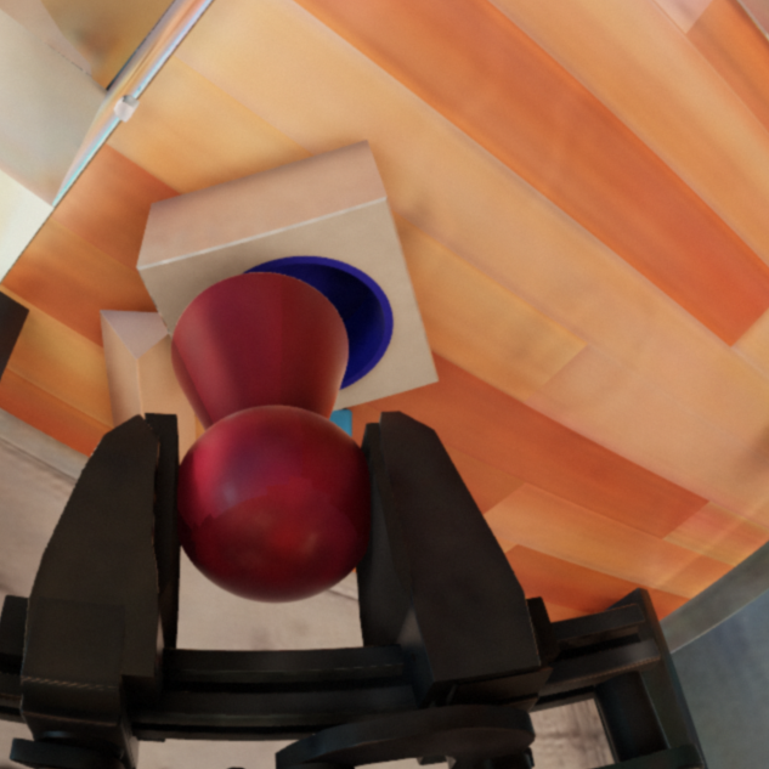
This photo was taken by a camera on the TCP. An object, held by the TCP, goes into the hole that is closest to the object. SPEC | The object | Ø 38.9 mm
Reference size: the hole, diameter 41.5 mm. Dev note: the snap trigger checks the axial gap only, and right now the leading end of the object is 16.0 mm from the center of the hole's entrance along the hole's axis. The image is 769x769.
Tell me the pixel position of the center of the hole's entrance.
(300, 332)
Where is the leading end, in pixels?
(259, 351)
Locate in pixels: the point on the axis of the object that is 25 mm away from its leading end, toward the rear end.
(264, 407)
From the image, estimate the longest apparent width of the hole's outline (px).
170 px
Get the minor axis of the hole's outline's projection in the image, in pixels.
129 px
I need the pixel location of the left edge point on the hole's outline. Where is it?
(215, 337)
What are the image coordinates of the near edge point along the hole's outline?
(297, 263)
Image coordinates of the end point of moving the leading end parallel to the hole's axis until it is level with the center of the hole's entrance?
(258, 308)
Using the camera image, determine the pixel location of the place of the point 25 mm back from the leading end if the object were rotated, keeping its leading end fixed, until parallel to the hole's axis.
(261, 431)
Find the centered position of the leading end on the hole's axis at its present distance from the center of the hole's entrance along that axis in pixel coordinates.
(304, 375)
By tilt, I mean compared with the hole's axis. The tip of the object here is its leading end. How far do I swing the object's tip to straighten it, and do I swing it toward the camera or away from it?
14.2°, toward the camera
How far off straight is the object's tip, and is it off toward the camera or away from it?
14.2°, away from the camera
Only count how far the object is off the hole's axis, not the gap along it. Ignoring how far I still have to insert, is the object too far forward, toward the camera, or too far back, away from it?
It's too far forward.
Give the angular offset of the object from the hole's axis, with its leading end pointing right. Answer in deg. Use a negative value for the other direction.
-2.1
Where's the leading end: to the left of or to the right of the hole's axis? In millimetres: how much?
Left, 9.6 mm
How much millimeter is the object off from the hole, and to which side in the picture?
9.6 mm to the left
